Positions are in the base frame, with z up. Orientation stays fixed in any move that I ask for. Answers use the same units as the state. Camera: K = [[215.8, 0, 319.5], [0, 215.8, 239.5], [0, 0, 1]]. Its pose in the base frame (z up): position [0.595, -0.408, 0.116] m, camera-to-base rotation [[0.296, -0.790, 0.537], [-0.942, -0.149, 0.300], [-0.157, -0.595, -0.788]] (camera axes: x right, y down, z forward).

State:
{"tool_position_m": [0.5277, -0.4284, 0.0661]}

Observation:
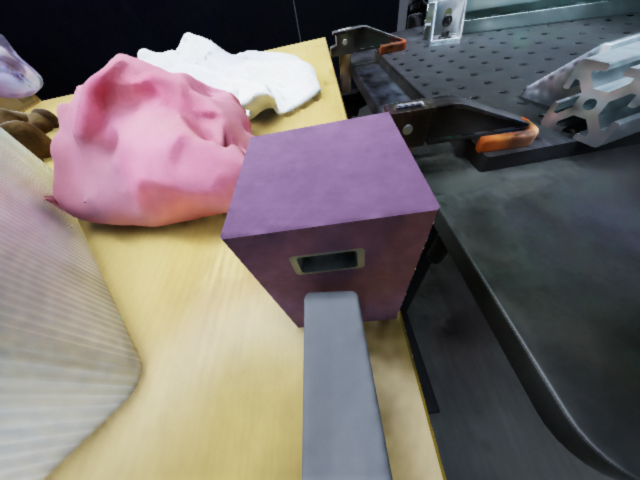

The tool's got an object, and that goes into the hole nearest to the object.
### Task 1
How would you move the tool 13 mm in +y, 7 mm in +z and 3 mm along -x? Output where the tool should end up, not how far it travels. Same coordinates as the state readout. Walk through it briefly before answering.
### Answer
Now at [0.5277, -0.4284, 0.0661]
Move by [-0.0030, 0.0130, 0.0070]
x: 0.5277 - 0.0030 = 0.5247
y: -0.4284 + 0.0130 = -0.4154
z: 0.0661 + 0.0070 = 0.0731
Answer: [0.5247, -0.4154, 0.0731]
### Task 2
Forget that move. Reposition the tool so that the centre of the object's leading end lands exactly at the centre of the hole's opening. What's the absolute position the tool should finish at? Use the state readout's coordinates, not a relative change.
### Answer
[0.5334, -0.4274, 0.0773]
